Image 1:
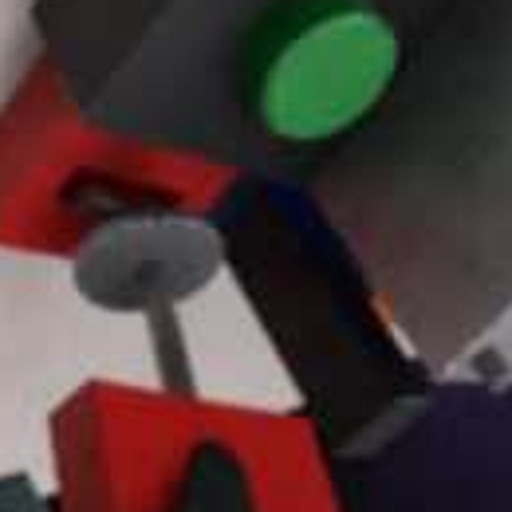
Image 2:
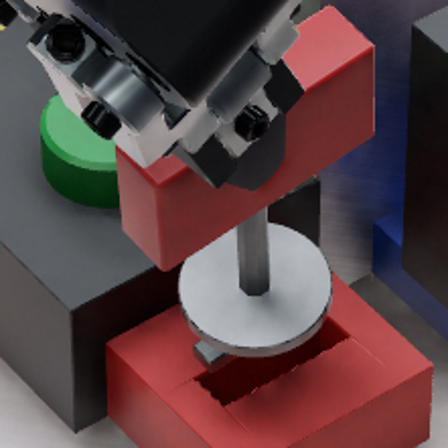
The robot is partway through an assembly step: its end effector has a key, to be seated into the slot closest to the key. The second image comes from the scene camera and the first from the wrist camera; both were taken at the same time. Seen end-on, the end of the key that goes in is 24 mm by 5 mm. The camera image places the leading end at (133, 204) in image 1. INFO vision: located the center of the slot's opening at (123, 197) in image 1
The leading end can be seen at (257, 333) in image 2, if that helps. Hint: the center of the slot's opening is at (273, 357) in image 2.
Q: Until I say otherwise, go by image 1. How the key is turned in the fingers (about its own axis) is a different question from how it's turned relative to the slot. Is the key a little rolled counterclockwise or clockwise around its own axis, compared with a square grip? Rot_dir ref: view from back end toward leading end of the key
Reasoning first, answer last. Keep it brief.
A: Across its leading end, its midline runs from (80, 186) to (183, 220)
Square in the fingers, that would run from (76, 190) to (187, 216)
So it's rolled about 6° clockwise
Answer: clockwise

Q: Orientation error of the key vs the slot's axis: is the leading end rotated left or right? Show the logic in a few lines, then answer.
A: Leading end at (133, 204)
30 mm back along its center line: (167, 341)
If it were straight, that would be at (199, 332)
The difference has a component of 32.2 px left
At about 6.23 px/mm, that's 32.2 / 6.23 = 5.2 mm
Its back end leans asin(5.2 / 30) = 10° that way, so its leading end points right
Answer: right

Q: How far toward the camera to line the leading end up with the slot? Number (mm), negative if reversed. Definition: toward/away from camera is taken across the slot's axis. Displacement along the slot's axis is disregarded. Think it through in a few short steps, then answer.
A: Image 1: leading end at (133, 204), slot at (123, 197)
Image 2: leading end at (257, 333), slot at (273, 357)
Let g be the gap along the axis, d the offset away from image 1's camera, and s the offset to the right in image 1
s ≈ 1.1 mm
In image 1 it looks 2.0 mm out along the axis: 0.78 g + 0.63 d = 2.0
In image 2 it looks -2.7 mm across the axis (right is positive): 1.0 d - 0.03 s = -2.7
Solving: g = 4.7 mm, d = -2.7 mm
Answer: -2.7

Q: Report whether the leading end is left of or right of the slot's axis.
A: right

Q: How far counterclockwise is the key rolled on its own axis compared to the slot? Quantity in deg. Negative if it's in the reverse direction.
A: +1
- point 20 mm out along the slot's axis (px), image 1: (163, 276)
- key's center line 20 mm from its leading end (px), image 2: (254, 267)
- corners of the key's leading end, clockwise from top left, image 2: (195, 361), (303, 289), (319, 306), (211, 378)
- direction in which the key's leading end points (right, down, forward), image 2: [0.07, 0.57, 0.82]
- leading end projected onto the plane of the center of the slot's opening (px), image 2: (257, 352)
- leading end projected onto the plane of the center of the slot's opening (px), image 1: (124, 186)

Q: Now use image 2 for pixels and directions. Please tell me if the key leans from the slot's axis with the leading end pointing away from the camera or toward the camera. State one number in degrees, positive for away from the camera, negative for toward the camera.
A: +10

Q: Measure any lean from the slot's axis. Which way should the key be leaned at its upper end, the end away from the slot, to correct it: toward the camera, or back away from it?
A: Back away from it

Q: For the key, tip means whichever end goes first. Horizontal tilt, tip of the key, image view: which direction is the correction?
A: Left

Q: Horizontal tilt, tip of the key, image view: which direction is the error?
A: Right
